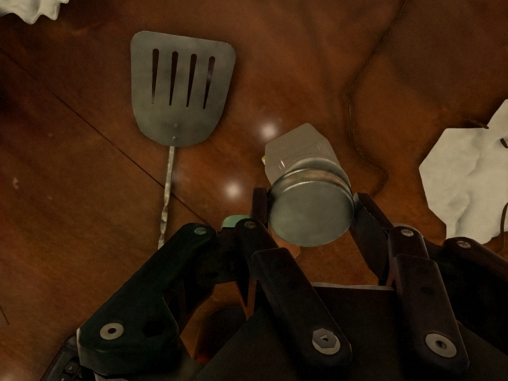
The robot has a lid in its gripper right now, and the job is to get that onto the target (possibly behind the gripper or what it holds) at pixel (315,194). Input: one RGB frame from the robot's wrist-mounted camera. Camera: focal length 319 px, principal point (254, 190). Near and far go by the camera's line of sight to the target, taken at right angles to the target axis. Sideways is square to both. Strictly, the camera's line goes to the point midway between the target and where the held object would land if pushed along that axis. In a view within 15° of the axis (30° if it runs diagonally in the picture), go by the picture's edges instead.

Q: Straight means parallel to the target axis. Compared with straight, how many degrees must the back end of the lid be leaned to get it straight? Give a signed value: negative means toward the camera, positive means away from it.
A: -16°

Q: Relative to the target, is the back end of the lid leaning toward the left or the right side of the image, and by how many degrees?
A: Toward the left side, 8 degrees

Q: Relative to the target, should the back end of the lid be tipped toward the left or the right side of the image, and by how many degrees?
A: Toward the right side, 8 degrees

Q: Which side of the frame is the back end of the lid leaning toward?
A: Left

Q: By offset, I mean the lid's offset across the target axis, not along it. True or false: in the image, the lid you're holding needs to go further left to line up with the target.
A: False
